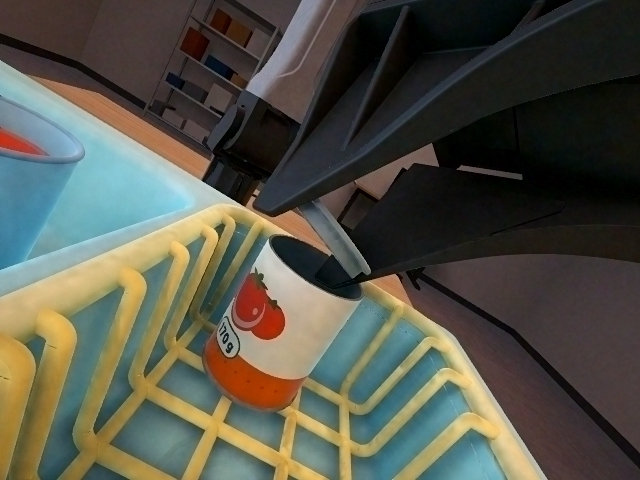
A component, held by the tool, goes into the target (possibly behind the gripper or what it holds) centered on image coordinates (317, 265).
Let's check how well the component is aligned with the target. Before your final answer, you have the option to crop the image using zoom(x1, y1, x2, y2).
zoom(190, 140, 430, 380)
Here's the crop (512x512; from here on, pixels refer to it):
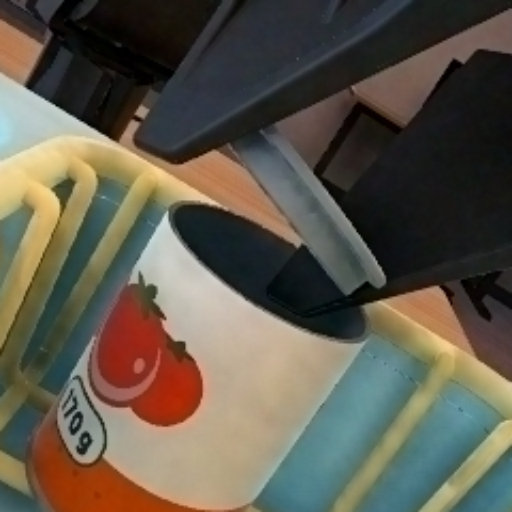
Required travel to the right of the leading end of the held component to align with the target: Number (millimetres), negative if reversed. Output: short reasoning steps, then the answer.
Bottom at x=274, y=204, target at x=271, y=268
Gap along the axis ≈ 11.7 mm
Pushed straight in, it lands at x=241, y=257
Its miss has a component of 30.9 px to the left
Scale that way ≈ 5.4 px/mm
Offset = 30.9 / 5.4 = 5.7 mm
Answer: 5.7
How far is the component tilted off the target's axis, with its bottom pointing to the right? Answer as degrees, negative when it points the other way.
-20
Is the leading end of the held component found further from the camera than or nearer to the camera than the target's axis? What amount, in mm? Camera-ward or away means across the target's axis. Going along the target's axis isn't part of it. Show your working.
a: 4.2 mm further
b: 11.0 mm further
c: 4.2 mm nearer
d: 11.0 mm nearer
Bottom at x=274, y=204, target at x=271, y=268
Gap along the axis ≈ 11.7 mm
Pushed straight in, it lands at x=241, y=257
Its miss has a component of 6.7 px nearer to the camera
Scale that way ≈ 1.6 px/mm
Offset = 6.7 / 1.6 = 4.2 mm
Answer: c
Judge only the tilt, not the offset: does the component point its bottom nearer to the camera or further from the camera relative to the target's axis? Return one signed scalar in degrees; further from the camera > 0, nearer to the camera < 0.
-14
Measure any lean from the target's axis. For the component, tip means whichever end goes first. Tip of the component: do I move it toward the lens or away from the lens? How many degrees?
Away from the lens, 14°
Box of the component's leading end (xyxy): [203, 112, 345, 295]
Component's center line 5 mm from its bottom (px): x=296, y=187
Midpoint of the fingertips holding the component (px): x=230, y=243
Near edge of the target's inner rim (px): x=252, y=302
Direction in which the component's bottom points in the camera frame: [-0.79, 0.61, 0.00]
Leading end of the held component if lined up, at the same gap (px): x=303, y=217
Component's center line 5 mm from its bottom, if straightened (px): x=289, y=181
